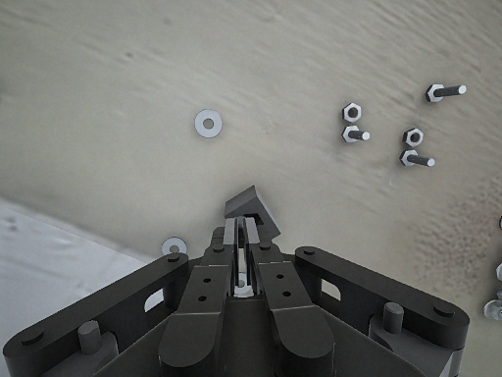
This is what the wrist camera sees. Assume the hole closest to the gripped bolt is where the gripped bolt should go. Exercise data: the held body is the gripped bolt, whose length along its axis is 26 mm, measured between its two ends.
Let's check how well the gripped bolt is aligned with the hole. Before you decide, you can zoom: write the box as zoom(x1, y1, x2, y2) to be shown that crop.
zoom(200, 170, 300, 270)
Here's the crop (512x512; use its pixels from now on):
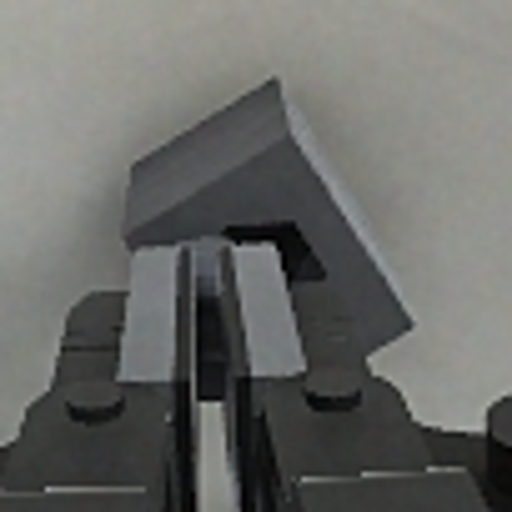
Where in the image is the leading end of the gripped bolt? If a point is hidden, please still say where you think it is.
[205, 282]
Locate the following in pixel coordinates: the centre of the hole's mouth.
[261, 278]
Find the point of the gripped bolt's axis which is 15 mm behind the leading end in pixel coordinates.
[208, 333]
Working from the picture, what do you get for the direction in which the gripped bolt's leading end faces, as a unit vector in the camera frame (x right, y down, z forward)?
[-0.06, -0.26, 0.96]
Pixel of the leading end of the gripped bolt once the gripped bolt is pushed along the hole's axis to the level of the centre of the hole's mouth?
[205, 260]
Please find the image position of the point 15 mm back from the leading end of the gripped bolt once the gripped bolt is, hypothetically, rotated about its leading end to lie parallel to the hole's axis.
[207, 331]
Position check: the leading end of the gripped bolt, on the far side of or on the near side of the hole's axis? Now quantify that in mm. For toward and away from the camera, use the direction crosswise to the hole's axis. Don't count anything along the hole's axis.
Near side, 3 mm
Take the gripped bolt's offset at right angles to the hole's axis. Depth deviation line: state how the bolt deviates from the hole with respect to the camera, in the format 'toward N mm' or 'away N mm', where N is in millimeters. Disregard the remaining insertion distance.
toward 3 mm
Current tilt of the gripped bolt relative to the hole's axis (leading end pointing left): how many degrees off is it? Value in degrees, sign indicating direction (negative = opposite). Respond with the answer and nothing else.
0
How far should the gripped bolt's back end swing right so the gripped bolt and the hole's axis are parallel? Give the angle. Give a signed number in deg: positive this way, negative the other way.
0
